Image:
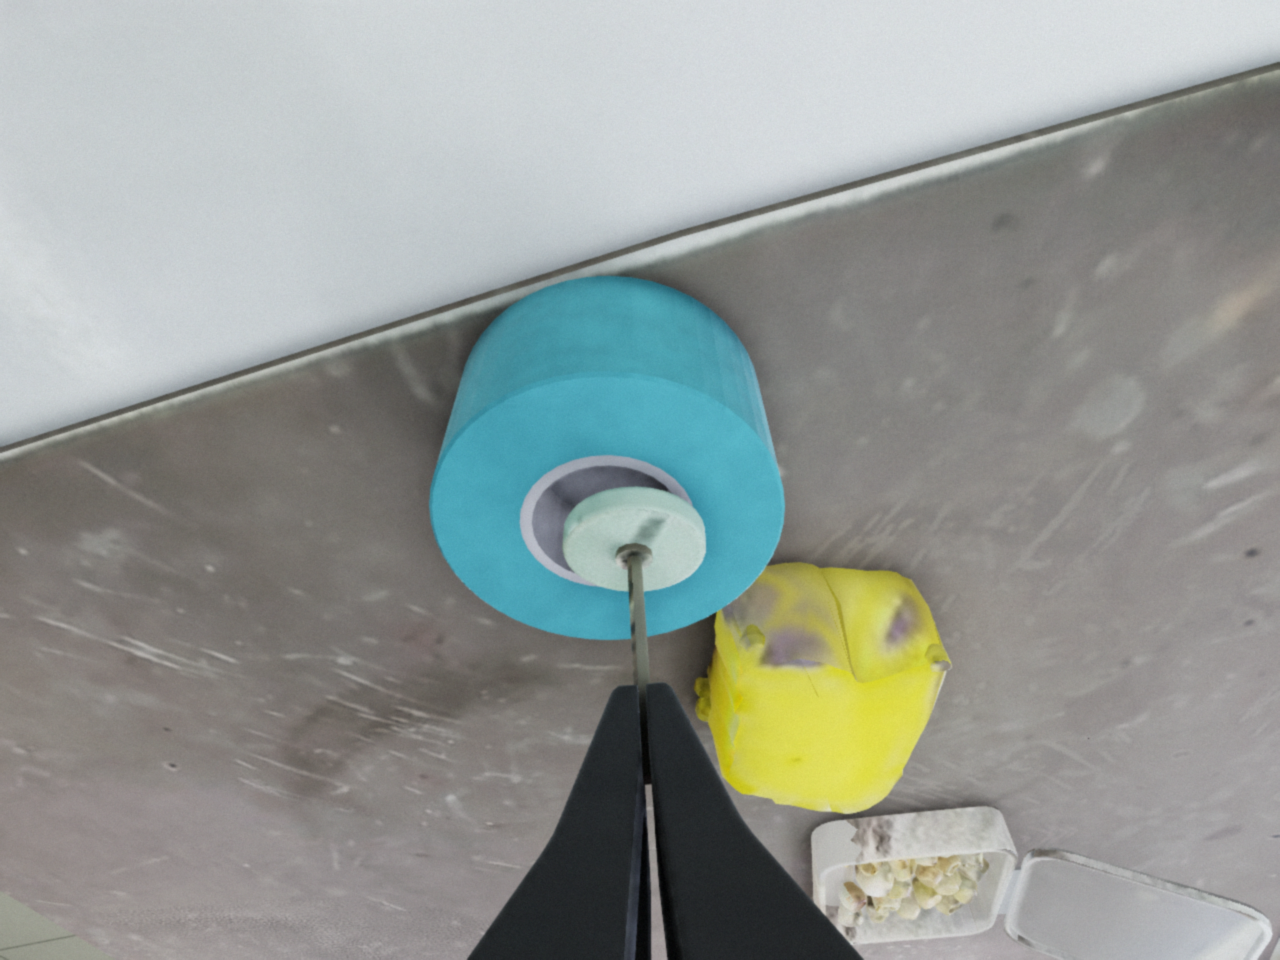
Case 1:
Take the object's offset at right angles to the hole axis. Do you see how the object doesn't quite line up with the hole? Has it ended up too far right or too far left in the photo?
It's ended up too far right.

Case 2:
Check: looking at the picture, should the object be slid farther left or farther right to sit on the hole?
Farther left

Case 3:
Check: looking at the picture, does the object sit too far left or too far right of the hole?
Too far right

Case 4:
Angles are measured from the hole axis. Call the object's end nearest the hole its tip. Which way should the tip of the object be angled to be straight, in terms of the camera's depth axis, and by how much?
Away from the camera, 10.7°

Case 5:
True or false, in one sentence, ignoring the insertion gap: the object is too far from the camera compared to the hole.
False, it is not too far from the camera.

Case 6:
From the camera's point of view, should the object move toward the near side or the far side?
Toward the far side.

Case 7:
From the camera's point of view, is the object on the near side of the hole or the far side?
The near side.
